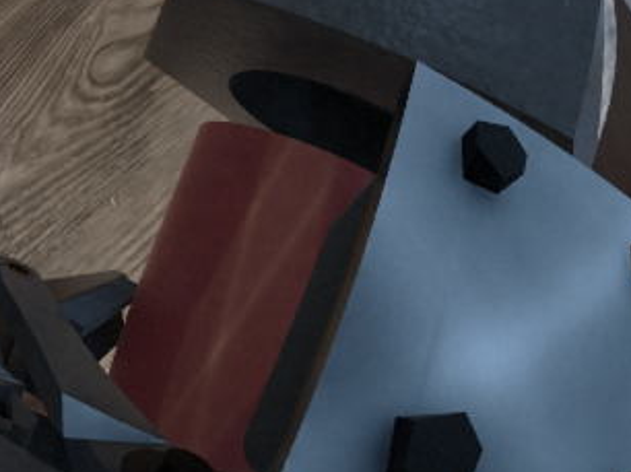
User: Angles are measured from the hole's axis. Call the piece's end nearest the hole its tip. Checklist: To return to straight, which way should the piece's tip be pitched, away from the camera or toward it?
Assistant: The tip should be pitched 3.2° toward the camera.
